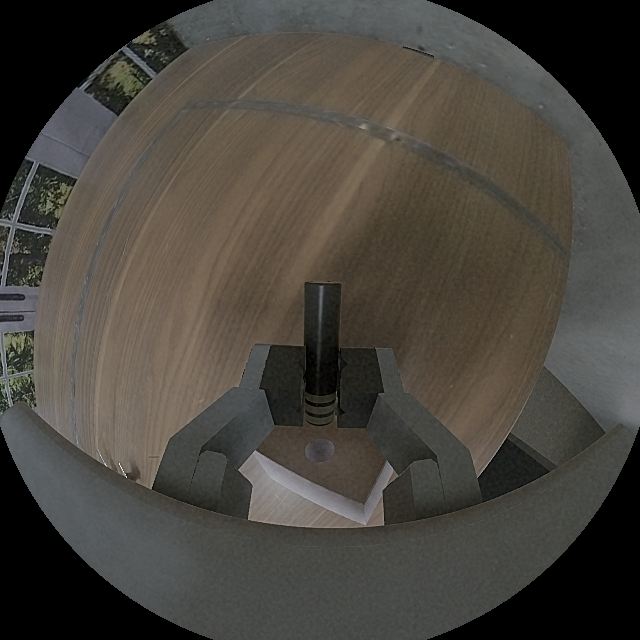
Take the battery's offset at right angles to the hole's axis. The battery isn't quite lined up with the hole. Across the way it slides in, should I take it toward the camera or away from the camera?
toward

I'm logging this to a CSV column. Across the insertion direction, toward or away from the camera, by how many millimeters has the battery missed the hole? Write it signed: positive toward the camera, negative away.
-1.7

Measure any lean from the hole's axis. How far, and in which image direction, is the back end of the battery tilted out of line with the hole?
13° to the right

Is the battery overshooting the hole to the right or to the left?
right

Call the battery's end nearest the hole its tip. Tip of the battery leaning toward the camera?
Yes

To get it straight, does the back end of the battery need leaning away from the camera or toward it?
Toward the camera
